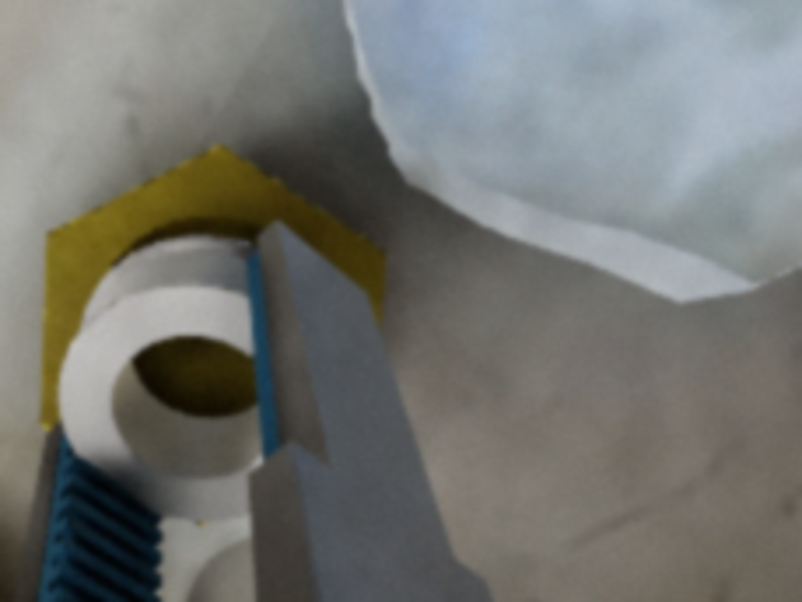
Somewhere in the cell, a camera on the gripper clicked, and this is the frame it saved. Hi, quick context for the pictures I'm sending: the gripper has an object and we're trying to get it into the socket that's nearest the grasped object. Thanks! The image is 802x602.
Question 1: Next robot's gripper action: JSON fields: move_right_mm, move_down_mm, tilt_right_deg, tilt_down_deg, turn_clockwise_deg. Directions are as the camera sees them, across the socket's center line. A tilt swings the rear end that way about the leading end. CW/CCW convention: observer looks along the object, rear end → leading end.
{"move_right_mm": 0.6, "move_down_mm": -0.2, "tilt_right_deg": 5, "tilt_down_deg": -19, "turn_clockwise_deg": 0}
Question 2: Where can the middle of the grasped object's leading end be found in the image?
x=206, y=352
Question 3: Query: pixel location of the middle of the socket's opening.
x=210, y=340
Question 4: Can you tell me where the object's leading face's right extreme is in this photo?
x=335, y=359
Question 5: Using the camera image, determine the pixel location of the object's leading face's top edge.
x=202, y=234
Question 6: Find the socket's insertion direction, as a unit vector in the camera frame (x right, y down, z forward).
[0.04, -0.14, 0.99]
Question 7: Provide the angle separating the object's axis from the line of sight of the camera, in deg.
30
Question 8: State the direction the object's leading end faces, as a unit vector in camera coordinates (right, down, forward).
[0.13, -0.45, 0.88]
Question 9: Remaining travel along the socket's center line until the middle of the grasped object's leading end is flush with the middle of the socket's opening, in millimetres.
Can't tell exactly from nearly end-on: about 0 to 18 mm. A look from the side would settle it.
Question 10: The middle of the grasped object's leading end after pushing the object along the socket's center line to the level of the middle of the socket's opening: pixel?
x=206, y=341
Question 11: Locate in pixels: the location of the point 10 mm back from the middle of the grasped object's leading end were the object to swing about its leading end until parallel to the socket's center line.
x=206, y=365
